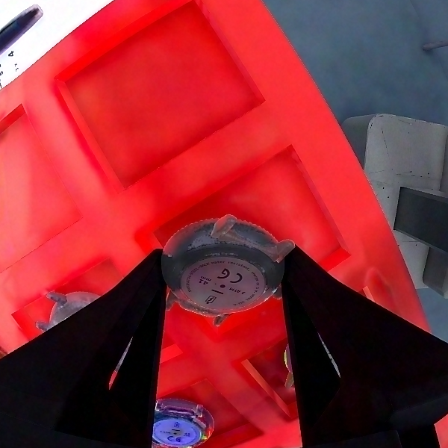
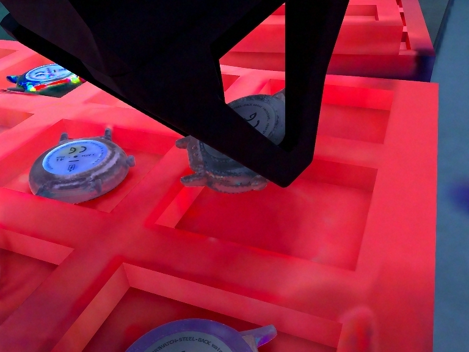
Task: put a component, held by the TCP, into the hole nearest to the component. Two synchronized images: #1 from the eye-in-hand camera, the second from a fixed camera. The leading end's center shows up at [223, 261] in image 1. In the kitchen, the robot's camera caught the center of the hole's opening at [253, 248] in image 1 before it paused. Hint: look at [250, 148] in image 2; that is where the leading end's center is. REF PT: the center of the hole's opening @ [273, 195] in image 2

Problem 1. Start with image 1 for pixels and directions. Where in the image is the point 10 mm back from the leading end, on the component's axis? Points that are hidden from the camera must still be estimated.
[222, 283]
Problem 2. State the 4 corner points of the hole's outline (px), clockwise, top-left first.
[142, 235], [291, 143], [352, 254], [218, 335]
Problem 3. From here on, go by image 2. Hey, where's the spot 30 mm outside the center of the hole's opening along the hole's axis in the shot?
[272, 122]
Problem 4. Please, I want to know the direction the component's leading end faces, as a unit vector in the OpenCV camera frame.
[0.41, 0.60, 0.68]
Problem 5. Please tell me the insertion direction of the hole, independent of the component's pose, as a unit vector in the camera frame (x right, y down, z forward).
[0.06, 0.81, 0.59]
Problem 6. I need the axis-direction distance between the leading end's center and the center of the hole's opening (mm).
14.0
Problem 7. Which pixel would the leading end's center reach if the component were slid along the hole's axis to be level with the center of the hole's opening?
[251, 179]
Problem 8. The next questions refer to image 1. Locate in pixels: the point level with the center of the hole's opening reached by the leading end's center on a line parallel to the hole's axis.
[221, 248]
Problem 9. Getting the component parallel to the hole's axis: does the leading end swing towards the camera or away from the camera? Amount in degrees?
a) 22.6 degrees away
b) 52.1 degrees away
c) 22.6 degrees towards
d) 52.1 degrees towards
a
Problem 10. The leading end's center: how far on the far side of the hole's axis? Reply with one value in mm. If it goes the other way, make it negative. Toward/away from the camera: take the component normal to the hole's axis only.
-3.5
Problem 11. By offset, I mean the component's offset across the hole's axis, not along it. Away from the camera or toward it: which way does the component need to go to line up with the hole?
away
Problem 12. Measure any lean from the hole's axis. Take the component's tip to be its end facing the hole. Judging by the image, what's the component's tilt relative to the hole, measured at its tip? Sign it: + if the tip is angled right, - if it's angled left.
9.2°
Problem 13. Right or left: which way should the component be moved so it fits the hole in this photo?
right
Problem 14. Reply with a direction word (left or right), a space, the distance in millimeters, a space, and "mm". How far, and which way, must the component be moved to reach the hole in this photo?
right 12.3 mm
